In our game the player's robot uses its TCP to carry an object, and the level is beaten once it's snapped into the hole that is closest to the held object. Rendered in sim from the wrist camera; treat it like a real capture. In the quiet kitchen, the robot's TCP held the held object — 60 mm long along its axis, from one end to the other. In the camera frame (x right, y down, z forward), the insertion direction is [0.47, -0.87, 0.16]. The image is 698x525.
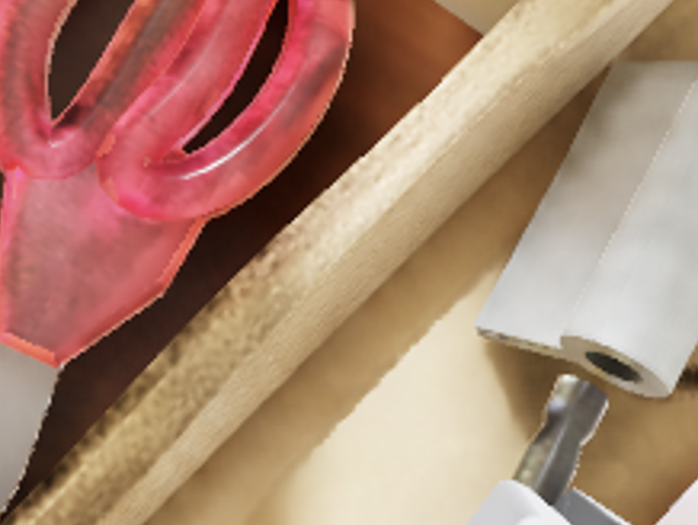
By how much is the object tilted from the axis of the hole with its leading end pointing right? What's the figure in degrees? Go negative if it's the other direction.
-1
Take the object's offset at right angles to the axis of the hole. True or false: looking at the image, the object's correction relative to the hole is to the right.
True
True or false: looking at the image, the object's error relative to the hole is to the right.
False
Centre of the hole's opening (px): [613, 367]
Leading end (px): [586, 384]
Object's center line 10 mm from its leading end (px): [549, 457]
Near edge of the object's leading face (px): [590, 377]
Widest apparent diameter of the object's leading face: 55 px
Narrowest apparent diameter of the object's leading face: 14 px
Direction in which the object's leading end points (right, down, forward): [0.46, -0.87, 0.18]
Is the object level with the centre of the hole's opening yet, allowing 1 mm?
No
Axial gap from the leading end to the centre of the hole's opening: 3 mm
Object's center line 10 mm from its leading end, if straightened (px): [548, 456]
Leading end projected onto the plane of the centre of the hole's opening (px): [597, 363]
